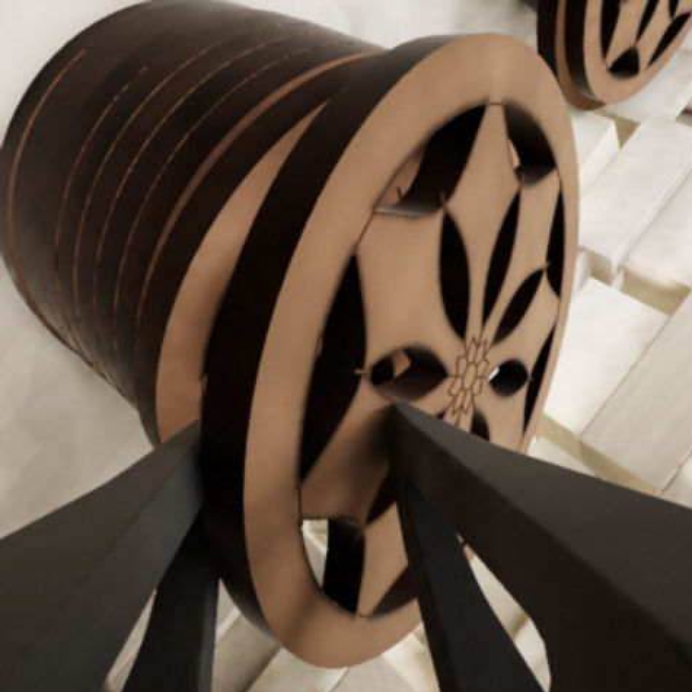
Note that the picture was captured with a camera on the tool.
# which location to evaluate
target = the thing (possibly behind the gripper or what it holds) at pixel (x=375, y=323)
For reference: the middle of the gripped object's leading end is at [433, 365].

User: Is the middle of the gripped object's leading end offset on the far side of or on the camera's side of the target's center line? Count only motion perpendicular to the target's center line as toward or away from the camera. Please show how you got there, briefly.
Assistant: Leading end at [433, 365], target at [375, 323]
Gap along the axis ≈ 30.0 mm
Pushed straight on, it lands at [347, 306]
Its miss has a component of 33.0 px towards the camera
Scale that way ≈ 1.97 px/mm
Offset = 33.0 / 1.97 = 16.8 mm
Answer: camera's side
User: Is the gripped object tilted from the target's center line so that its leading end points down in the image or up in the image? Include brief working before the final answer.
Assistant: Leading end at [433, 365]
10 mm back along its center line: [470, 377]
If it were straight, that would be at [465, 388]
The difference has a component of 12.0 px up in the image
At about 4.37 px/mm, that's 12.0 / 4.37 = 2.7 mm
Its tail end leans asin(2.7 / 10) = 16° that way, so its leading end points down in the image
Answer: down
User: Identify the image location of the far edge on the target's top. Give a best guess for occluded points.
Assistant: [450, 374]
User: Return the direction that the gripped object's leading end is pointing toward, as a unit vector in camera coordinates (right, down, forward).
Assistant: [-0.81, -0.27, 0.53]
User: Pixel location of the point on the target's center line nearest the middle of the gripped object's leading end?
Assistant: [455, 378]
